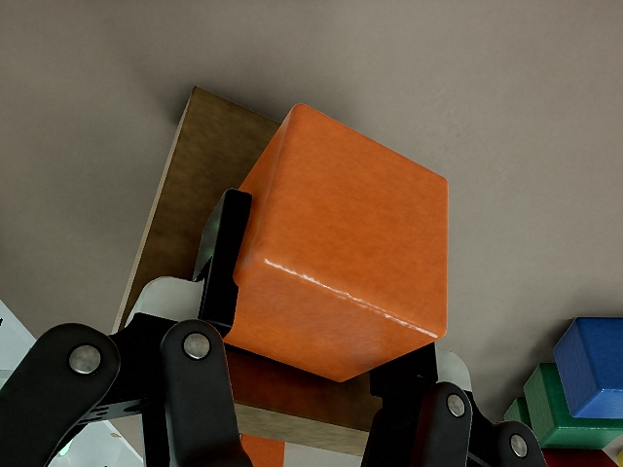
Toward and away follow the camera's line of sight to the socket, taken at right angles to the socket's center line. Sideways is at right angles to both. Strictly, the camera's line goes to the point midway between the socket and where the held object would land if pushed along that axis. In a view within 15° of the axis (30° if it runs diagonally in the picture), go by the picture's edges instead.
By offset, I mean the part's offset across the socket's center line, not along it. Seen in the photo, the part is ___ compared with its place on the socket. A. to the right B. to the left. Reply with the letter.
B
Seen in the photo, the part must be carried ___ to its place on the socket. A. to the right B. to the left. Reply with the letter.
A
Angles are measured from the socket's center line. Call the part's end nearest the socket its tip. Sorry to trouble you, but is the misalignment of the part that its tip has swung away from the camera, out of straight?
Yes
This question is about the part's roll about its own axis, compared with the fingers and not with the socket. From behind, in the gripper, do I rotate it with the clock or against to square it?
against
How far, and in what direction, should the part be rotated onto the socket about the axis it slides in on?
5 degrees counterclockwise
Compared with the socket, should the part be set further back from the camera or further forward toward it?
Further back
